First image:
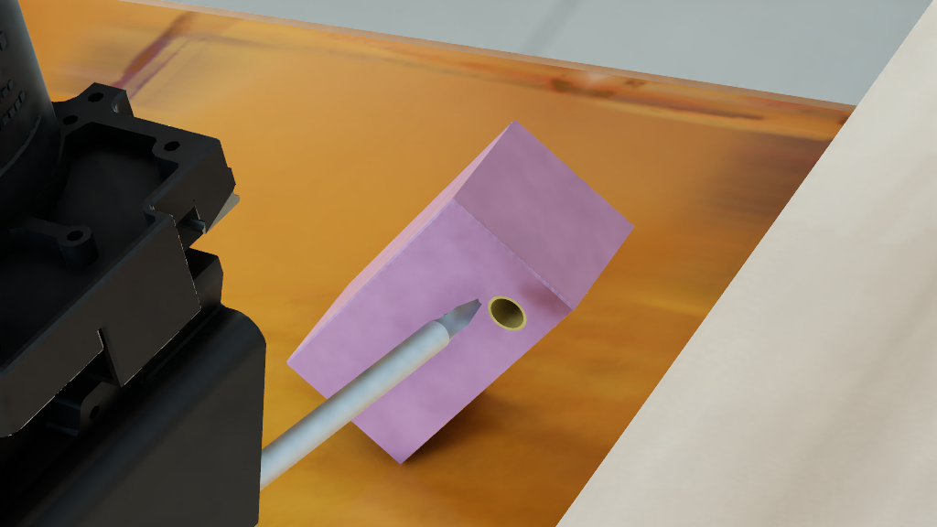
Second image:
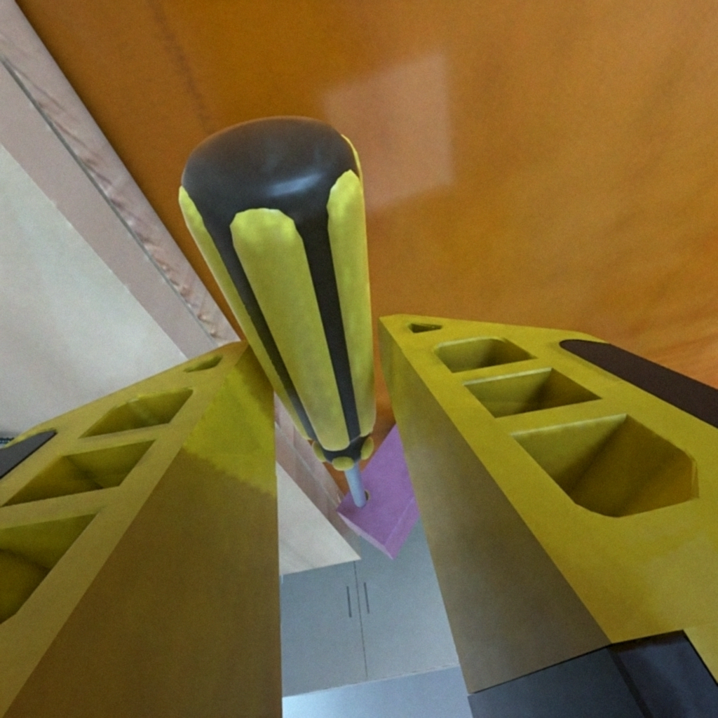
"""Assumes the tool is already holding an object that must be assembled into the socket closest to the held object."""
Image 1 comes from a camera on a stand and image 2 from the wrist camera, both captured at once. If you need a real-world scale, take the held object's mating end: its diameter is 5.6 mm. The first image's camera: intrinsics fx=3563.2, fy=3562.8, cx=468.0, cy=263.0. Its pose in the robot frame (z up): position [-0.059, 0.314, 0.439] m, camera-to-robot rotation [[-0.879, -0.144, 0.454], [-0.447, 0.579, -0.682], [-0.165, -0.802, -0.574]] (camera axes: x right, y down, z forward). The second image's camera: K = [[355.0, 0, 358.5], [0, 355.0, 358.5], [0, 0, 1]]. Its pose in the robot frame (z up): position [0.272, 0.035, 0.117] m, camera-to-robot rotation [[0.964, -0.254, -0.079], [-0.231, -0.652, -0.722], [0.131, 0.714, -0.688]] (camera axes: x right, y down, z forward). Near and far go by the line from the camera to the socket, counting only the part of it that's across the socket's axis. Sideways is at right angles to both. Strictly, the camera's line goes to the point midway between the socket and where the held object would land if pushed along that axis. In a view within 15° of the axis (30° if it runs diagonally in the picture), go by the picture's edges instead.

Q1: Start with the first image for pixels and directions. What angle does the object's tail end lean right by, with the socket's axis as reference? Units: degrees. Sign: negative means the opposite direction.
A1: -11.1
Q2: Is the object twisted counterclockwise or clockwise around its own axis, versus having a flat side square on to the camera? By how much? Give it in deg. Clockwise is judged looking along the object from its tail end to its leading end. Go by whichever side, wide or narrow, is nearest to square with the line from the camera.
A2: Clockwise, 3.8 deg
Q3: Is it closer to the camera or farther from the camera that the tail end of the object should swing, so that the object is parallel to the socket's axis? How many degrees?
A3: Farther, 1.2 deg
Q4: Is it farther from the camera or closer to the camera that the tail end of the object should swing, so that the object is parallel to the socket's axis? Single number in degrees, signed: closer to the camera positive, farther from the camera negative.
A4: -1.2
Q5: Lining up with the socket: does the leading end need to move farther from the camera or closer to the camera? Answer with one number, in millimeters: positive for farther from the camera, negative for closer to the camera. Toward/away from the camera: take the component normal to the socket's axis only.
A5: 6.2
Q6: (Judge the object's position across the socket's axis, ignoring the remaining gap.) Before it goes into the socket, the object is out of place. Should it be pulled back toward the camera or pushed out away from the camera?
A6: Pushed out
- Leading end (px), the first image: (478, 302)
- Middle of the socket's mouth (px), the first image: (507, 313)
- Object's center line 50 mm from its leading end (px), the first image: (314, 428)
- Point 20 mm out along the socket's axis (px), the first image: (459, 376)
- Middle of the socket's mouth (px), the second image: (362, 496)
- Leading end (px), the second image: (362, 507)
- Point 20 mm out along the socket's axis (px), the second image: (352, 481)
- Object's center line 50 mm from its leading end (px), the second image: (353, 474)
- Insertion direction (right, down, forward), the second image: [0.23, 0.65, 0.72]
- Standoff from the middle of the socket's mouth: 8.0 mm
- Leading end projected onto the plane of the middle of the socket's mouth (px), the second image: (365, 512)
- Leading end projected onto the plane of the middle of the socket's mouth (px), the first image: (496, 277)
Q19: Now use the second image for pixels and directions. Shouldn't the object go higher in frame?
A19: Yes
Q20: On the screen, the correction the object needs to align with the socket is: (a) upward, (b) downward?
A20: (a) upward
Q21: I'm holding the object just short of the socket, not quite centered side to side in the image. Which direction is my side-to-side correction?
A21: Leftward.
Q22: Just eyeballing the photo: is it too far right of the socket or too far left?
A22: It's too far right.
